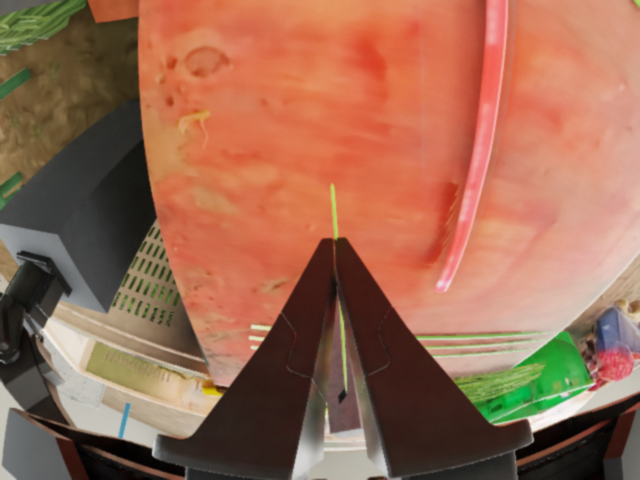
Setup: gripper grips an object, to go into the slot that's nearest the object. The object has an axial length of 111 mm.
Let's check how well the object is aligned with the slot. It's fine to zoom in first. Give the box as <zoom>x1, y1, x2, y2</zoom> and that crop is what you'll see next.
<zoom>290, 340, 390, 440</zoom>
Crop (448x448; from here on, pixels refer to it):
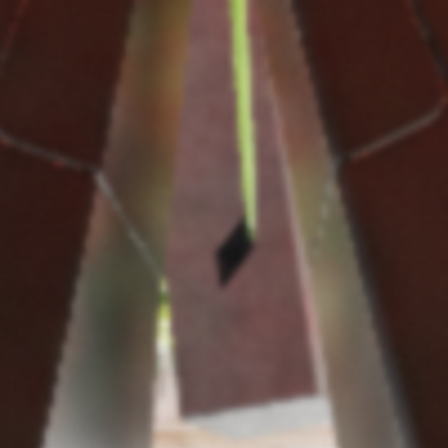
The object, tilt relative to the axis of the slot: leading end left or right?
Left
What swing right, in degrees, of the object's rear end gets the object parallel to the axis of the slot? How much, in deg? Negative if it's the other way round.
-15
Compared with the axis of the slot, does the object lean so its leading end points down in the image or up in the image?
Down
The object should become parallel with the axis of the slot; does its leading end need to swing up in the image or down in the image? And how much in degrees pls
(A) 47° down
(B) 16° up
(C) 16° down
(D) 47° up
B
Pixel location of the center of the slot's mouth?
(234, 250)
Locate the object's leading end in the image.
(251, 239)
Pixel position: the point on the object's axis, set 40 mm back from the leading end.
(239, 23)
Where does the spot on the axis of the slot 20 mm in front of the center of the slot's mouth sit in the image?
(181, 207)
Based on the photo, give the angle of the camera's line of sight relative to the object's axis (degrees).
32°
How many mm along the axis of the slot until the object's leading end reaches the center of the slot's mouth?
2.7 mm
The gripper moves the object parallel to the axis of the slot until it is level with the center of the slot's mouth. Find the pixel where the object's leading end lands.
(257, 244)
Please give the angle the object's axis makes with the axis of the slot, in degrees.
22°
